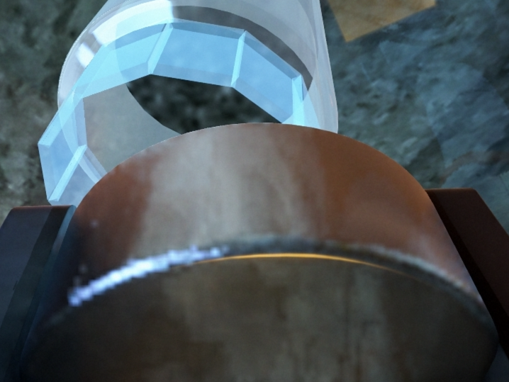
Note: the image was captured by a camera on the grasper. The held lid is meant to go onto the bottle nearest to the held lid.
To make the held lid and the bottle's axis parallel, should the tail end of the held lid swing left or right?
Left
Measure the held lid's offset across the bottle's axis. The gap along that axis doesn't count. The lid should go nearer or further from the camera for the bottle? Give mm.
Nearer, 2.0 mm.
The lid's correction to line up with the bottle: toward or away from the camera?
Toward
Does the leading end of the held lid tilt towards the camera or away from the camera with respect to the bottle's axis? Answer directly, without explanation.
Away
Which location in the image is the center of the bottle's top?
(182, 194)
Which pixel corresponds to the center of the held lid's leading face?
(254, 275)
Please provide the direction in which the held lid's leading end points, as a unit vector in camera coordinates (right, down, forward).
[-0.04, -0.63, 0.78]
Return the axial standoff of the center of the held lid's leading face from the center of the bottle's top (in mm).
9.9 mm
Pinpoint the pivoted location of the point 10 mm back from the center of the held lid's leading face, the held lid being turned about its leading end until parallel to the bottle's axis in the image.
(249, 353)
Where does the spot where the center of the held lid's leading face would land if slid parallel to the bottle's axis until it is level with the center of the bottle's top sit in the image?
(257, 216)
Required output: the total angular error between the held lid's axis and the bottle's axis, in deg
6°
